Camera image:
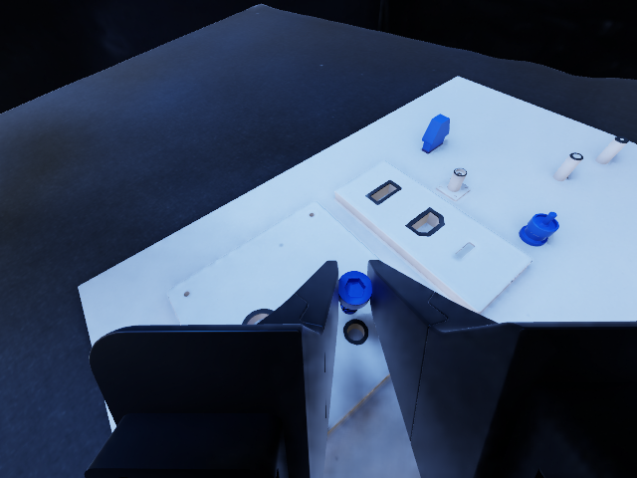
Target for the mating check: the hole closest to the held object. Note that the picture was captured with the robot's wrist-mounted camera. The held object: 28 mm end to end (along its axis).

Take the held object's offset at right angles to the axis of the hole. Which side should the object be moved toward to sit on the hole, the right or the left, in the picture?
right

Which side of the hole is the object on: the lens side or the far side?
the far side

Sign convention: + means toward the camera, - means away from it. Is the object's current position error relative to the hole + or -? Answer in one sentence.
The error is -.

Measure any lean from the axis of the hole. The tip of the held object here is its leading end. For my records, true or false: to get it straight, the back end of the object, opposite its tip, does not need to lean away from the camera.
False

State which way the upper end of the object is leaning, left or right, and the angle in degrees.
Right, 3.4 degrees

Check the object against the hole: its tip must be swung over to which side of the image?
Right

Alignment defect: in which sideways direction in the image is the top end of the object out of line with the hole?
Right
